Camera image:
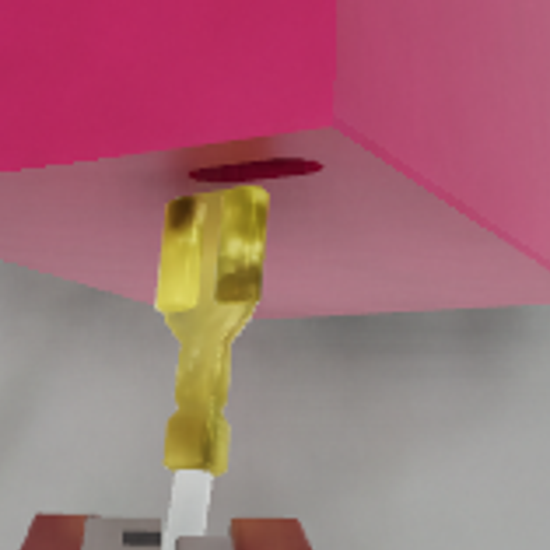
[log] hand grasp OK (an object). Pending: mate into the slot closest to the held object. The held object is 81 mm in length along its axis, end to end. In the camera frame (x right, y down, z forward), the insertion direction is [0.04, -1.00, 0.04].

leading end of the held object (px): [216, 190]
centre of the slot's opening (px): [254, 171]
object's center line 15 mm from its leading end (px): [206, 418]
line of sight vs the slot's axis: 75 degrees
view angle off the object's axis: 65 degrees
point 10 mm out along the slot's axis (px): [248, 335]

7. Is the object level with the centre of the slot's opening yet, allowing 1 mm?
yes
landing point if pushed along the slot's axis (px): [216, 184]

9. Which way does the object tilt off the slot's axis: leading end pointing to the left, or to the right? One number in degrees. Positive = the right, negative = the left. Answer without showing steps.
0

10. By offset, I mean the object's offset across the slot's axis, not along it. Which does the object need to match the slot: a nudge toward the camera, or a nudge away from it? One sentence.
It needs a nudge toward the camera.

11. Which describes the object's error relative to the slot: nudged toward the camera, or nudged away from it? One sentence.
It's nudged away from the camera.

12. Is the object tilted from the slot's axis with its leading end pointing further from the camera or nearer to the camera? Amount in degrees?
further, 11 degrees
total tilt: 11 degrees
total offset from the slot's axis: 4.0 mm
